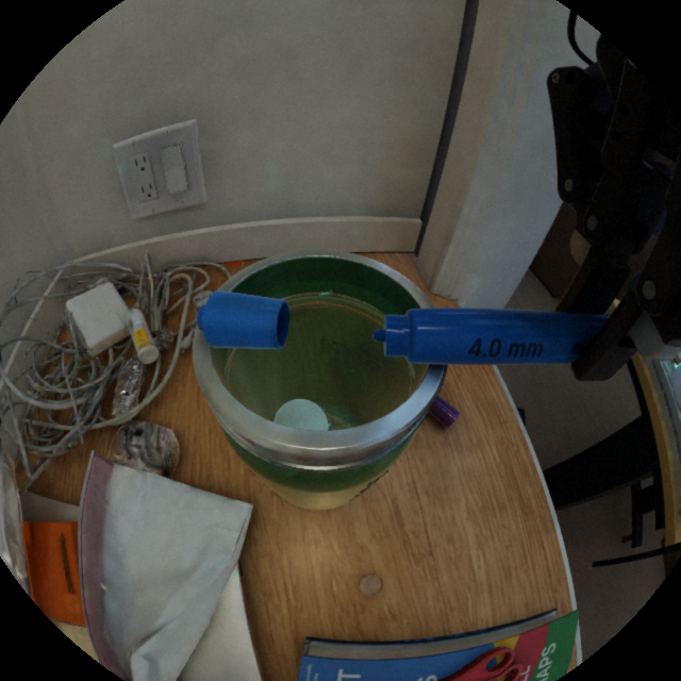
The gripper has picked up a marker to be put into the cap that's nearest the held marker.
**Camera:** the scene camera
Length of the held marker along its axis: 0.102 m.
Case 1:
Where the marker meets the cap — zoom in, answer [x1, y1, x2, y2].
[150, 210, 490, 550]
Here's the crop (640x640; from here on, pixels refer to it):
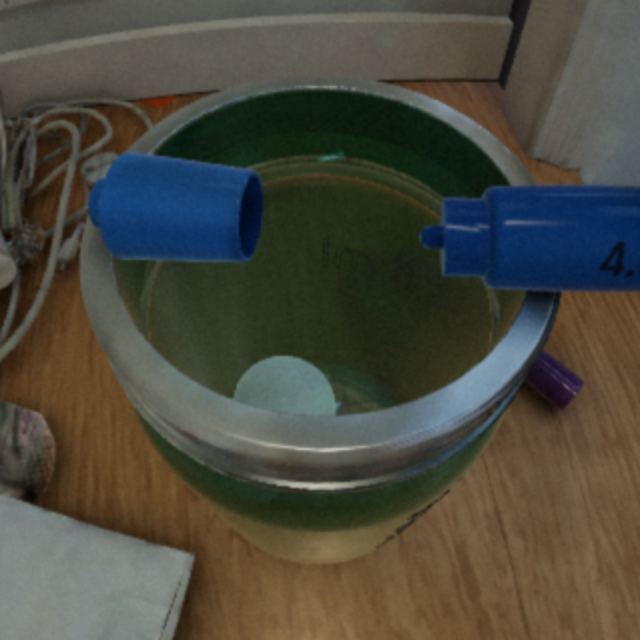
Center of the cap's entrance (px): x=251, y=216
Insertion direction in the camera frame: [-0.99, -0.10, 0.06]
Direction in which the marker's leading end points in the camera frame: [-1.00, -0.01, 0.08]
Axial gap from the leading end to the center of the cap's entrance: 26.0 mm
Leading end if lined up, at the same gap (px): x=420, y=232
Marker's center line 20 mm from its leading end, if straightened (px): x=542, y=249
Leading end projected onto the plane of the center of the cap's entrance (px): x=256, y=221

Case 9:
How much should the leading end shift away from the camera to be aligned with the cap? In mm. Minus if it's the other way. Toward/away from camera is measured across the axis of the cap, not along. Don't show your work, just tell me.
-3.4

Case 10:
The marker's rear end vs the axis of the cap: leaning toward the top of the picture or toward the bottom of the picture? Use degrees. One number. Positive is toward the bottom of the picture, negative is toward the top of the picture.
-5
